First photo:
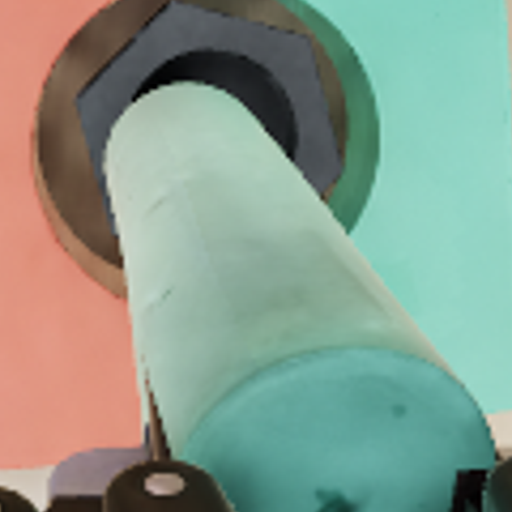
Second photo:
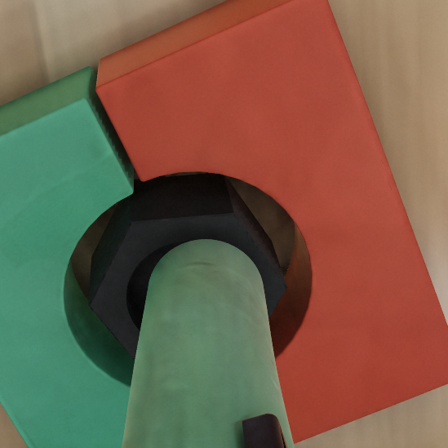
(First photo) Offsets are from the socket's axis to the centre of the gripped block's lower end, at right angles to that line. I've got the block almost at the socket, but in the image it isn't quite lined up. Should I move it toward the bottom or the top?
top
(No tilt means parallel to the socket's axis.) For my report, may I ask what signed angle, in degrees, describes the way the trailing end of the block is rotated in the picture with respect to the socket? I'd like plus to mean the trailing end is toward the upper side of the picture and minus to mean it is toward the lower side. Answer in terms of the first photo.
-9°
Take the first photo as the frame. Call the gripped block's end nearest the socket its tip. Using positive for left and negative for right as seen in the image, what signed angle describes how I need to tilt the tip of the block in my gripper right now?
-2°
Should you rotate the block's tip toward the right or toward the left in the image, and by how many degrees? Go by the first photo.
Toward the right, 2°
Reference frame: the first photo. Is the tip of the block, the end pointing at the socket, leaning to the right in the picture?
No
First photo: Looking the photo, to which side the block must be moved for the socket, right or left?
Right
